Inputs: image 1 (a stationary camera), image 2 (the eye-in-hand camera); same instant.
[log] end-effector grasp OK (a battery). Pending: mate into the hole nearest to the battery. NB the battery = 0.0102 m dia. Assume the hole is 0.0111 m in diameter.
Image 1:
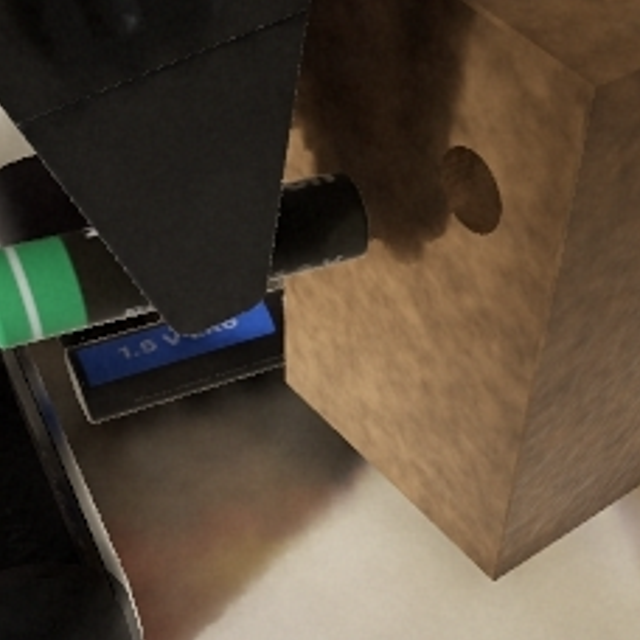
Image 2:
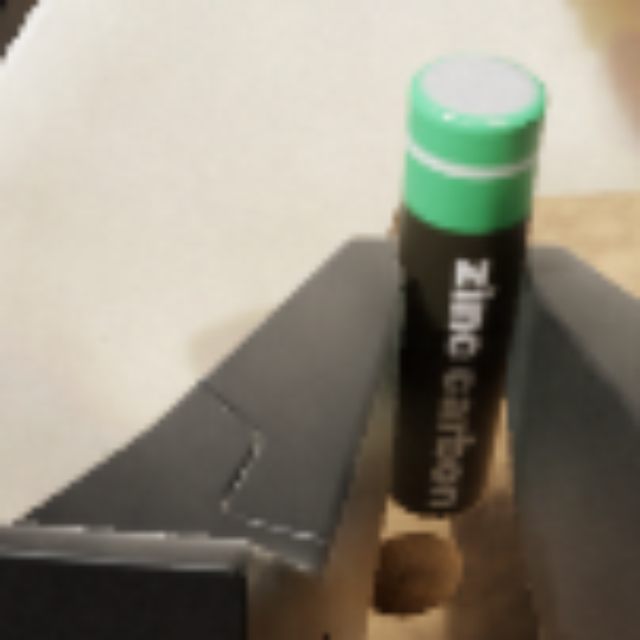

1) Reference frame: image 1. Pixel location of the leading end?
[362, 211]
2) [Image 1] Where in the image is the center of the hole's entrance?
[470, 191]
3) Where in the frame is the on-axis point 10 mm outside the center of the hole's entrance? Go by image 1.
[407, 219]
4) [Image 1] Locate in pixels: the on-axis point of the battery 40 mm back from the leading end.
[22, 293]
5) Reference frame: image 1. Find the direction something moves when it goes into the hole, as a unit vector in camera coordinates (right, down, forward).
[0.73, -0.47, 0.50]
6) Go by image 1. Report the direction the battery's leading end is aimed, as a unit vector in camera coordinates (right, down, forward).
[0.88, -0.32, 0.36]
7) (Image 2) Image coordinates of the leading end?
[433, 487]
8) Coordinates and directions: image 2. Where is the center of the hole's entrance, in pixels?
[408, 573]
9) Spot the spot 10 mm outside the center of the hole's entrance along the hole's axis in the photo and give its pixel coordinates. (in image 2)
[389, 511]
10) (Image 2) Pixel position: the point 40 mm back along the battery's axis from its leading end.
[474, 133]
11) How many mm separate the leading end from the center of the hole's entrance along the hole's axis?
13.0 mm
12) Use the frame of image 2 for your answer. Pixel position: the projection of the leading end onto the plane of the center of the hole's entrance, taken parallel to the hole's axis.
[455, 570]
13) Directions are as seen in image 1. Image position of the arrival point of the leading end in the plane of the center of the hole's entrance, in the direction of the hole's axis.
[444, 175]
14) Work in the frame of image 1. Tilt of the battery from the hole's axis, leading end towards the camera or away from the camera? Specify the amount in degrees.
towards, 12 deg
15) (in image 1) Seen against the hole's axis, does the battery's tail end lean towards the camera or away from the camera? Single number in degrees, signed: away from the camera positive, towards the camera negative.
12
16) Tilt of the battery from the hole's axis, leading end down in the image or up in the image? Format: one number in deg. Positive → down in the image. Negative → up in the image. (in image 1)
9
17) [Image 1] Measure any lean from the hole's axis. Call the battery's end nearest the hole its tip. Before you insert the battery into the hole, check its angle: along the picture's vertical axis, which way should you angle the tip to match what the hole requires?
Up
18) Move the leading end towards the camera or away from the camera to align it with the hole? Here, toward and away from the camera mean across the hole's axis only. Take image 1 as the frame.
towards
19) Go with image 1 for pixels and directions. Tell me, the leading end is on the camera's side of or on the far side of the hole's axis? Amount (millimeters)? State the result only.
far side, 3.8 mm
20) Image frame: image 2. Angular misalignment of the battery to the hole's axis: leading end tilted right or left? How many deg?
left, 14 deg
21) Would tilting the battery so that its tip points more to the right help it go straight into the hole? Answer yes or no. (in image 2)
yes
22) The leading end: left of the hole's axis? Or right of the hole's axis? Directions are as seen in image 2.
right
